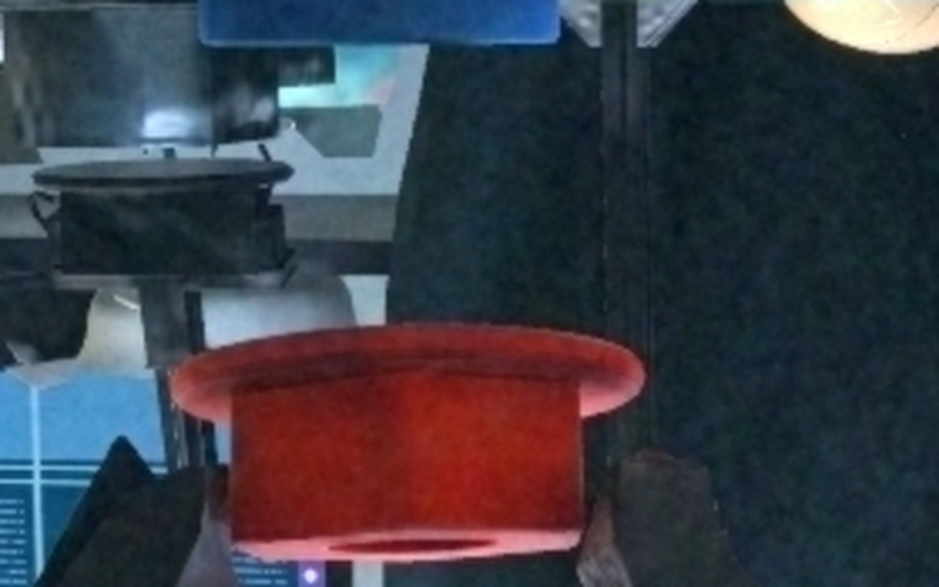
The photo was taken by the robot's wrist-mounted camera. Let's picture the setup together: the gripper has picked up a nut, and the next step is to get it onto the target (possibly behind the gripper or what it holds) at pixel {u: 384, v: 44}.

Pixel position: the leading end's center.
[410, 369]
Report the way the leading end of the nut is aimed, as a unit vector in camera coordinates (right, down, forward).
[-0.04, -0.96, 0.26]
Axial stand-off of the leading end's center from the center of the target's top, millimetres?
24 mm
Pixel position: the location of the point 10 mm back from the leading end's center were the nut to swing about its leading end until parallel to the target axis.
[413, 500]
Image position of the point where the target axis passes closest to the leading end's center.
[391, 374]
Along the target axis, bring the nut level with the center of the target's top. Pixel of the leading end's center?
[403, 44]
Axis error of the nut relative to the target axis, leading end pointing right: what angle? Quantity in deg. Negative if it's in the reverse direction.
0
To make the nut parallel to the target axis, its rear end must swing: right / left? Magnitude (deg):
0°
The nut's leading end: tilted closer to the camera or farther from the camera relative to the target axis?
farther
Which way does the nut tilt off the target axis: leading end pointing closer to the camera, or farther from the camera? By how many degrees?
farther, 21°
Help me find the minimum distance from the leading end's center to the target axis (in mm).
2 mm
